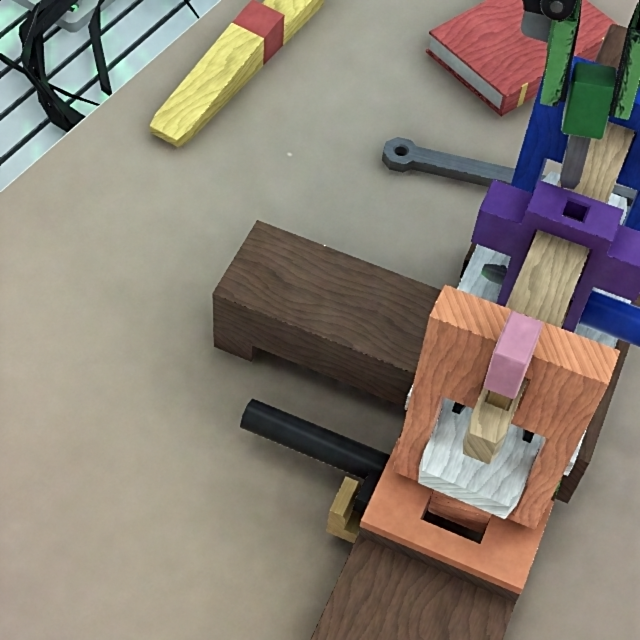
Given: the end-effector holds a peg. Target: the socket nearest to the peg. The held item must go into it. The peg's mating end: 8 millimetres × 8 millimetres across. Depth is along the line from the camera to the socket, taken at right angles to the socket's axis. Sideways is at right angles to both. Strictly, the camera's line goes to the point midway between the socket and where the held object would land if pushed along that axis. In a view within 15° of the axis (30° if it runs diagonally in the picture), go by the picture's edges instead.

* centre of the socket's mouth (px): [575, 209]
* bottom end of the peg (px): [568, 185]
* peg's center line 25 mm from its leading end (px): [580, 133]
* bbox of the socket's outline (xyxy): [560, 197, 589, 221]
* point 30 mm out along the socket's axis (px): [594, 159]
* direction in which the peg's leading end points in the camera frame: [-0.05, 0.72, 0.69]
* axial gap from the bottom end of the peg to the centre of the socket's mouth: 0.0036 m
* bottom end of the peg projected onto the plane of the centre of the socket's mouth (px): [565, 191]
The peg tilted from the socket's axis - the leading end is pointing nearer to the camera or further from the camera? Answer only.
nearer
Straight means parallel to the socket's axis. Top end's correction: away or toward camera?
toward
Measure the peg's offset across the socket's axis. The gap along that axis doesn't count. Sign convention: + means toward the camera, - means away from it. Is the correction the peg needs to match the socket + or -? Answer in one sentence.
The correction is +.
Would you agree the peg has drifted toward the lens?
No
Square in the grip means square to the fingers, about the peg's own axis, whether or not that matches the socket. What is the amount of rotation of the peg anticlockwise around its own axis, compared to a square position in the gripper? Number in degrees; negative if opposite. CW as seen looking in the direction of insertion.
5.3
